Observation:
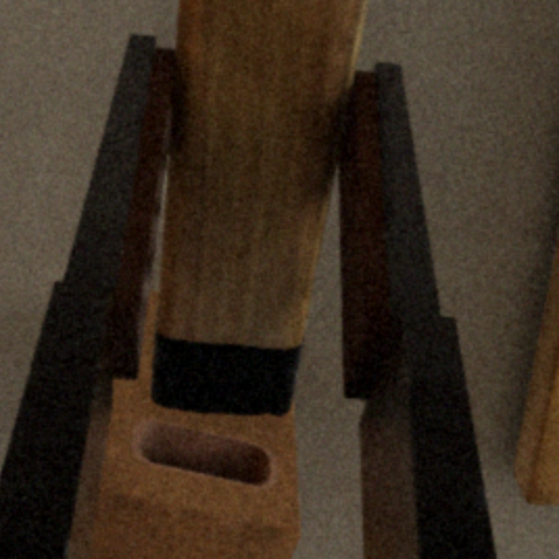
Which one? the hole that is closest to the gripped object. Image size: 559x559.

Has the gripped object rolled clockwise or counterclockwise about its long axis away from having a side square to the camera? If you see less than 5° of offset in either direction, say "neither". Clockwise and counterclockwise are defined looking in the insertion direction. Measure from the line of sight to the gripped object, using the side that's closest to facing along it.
neither
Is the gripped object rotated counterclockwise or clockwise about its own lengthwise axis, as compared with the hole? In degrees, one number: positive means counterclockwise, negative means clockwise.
1
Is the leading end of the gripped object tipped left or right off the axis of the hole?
right
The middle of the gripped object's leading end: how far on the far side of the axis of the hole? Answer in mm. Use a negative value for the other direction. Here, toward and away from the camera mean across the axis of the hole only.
-6.5
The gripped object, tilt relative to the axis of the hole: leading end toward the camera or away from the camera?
away
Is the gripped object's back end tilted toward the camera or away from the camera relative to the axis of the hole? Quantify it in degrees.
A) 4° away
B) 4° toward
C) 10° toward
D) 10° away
C
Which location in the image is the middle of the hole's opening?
(205, 453)
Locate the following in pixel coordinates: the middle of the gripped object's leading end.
(221, 395)
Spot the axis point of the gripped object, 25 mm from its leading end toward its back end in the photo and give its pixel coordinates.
(234, 298)
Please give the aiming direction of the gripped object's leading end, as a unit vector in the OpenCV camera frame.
[-0.13, 0.80, 0.59]
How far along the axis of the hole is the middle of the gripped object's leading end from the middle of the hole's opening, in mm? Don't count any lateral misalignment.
20.3 mm
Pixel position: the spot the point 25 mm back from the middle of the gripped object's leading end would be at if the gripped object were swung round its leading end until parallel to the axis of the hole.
(260, 290)
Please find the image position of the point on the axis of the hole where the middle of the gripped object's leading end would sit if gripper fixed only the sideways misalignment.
(234, 377)
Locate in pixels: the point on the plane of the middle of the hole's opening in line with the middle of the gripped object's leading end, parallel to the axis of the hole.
(192, 472)
